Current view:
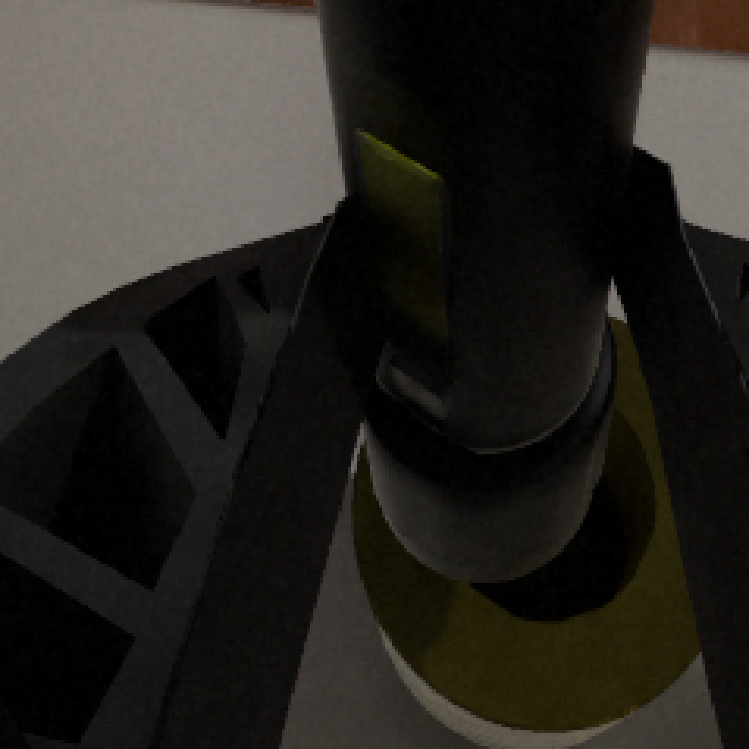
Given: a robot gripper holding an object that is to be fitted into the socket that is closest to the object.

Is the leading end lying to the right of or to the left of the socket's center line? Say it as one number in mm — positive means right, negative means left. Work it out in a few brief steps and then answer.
Leading end at [485, 461], socket at [547, 493]
Gap along the axis ≈ 20.5 mm
Pushed straight in, it lands at [482, 494]
Its miss has a component of 64.5 px left
Scale that way ≈ 6.58 px/mm
Offset = 64.5 / 6.58 = 9.8 mm
So: -9.8
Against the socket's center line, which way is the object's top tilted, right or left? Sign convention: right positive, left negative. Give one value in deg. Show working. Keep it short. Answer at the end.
Leading end at [485, 461]
50 mm back along its center line: [485, 290]
If it were straight, that would be at [496, 344]
The difference has a component of 11.7 px left
At about 9.42 px/mm, that's 11.7 / 9.42 = 1.2 mm
Its top leans asin(1.2 / 50) = 1° that way, so its leading end points right
So: -1
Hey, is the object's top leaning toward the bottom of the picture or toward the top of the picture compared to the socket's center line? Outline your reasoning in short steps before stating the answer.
Leading end at [485, 461]
50 mm back along its center line: [485, 290]
If it were straight, that would be at [496, 344]
The difference has a component of 55.1 px toward the top of the picture
At about 9.5 px/mm, that's 55.1 / 9.5 = 5.8 mm
Its top leans asin(5.8 / 50) = 7° that way, so its leading end points toward the bottom of the picture
So: Up
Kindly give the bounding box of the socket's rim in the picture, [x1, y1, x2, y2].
[437, 379, 655, 622]
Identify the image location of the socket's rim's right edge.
[656, 494]
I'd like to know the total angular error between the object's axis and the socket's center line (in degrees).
7°
